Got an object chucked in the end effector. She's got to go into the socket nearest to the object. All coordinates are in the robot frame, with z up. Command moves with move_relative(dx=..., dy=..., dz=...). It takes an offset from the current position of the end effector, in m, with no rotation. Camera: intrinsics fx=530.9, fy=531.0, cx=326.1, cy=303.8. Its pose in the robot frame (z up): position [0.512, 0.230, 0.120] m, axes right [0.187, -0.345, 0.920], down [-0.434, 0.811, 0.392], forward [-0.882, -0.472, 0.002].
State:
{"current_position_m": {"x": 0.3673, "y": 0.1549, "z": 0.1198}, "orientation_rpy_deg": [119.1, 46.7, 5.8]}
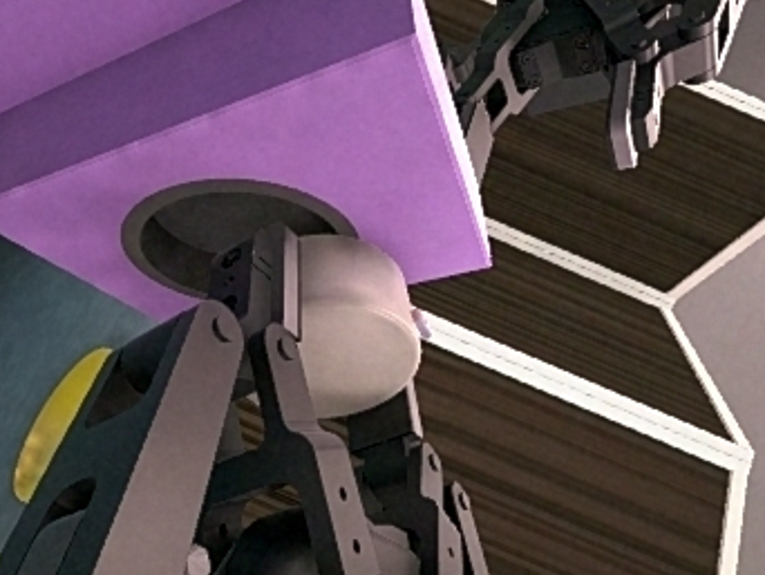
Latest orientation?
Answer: [119.1, 46.7, 5.8]
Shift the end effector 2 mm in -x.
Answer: move_relative(dx=-0.0020, dy=0.0000, dz=0.0000)
